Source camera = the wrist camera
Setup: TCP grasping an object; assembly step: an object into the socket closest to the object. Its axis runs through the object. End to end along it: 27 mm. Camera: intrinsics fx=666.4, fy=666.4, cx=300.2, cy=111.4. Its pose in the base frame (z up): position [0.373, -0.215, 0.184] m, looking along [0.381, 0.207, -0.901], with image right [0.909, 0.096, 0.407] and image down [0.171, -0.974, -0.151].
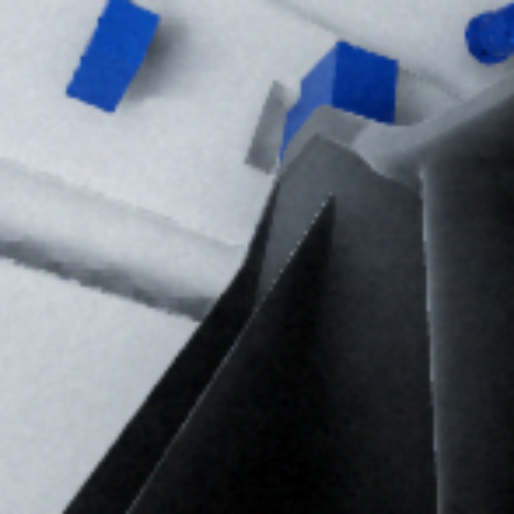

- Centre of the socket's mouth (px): (281, 129)
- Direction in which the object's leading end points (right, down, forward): [-0.39, 0.37, 0.84]
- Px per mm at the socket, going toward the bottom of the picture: 4.9
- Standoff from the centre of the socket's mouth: 5 mm
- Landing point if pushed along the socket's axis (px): (290, 157)
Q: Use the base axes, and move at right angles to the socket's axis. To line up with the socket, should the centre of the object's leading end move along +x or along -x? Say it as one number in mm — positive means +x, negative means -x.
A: -3
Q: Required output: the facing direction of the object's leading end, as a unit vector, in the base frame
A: [0.03, -0.23, -0.97]
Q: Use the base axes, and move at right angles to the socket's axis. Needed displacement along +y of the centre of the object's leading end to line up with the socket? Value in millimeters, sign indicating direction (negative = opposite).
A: +5
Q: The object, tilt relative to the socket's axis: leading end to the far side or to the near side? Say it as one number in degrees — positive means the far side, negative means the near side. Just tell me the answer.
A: -3.8
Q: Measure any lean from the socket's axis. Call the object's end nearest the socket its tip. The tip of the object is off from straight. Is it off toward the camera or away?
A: toward
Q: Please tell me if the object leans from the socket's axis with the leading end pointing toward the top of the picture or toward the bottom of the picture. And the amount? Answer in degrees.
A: 12.6° down
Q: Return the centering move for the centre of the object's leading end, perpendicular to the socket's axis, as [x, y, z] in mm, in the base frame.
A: [-2.7, 5.4, 0.0]
